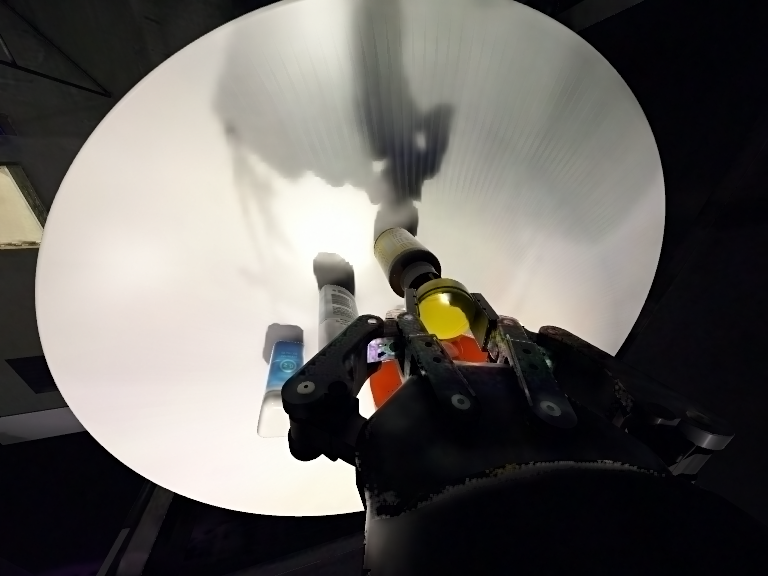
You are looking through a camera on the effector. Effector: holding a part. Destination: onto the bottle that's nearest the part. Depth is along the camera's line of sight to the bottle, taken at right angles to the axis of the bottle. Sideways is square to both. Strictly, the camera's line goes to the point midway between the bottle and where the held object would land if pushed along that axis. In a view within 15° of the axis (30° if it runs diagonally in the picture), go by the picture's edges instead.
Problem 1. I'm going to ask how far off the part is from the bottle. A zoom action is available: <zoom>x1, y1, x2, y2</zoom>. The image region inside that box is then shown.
<zoom>360, 230, 490, 360</zoom>
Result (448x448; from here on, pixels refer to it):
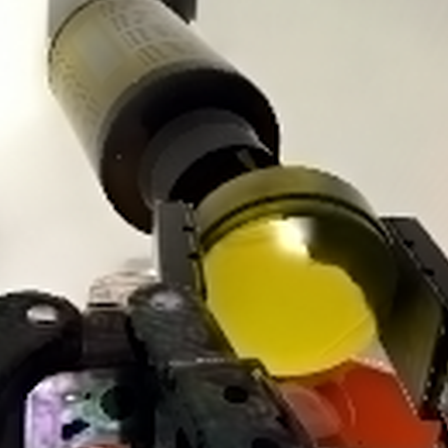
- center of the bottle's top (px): [228, 204]
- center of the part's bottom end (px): [279, 253]
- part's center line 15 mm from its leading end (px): [291, 300]
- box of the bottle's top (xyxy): [165, 144, 289, 260]
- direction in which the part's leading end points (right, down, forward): [0.04, -0.51, 0.86]
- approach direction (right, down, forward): [-0.22, -0.47, 0.86]
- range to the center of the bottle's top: 20.4 cm
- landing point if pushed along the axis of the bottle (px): [217, 177]
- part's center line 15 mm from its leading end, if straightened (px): [313, 296]

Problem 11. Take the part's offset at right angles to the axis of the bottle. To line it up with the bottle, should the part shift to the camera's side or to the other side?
the other side

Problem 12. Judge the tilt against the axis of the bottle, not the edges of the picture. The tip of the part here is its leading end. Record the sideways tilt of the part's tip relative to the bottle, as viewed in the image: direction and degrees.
Right, 13°

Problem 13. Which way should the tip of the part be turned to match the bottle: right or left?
Left
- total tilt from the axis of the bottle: 15 degrees
